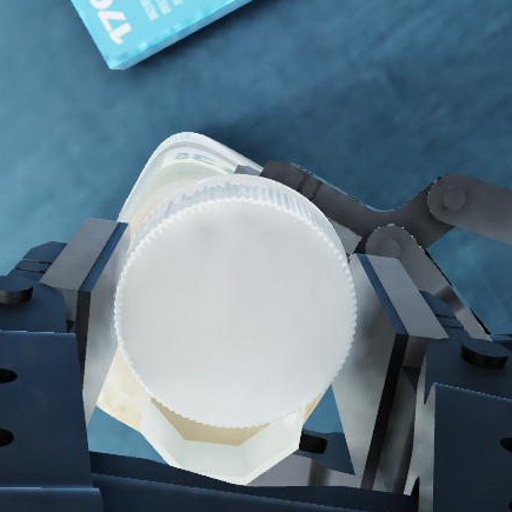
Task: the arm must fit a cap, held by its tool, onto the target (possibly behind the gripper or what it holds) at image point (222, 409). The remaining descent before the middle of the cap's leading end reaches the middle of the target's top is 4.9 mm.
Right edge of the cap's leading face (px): (348, 273)
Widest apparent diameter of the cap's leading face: 225 px
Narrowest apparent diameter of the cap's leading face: 215 px
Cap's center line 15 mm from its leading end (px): (234, 313)
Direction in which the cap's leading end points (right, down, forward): [0.06, -0.30, 0.95]
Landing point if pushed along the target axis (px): (233, 278)
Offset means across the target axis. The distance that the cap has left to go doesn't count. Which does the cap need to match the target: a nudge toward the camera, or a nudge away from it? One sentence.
It needs a nudge away from the camera.
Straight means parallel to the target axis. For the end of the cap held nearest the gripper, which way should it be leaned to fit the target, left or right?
right
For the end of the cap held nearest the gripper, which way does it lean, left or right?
left
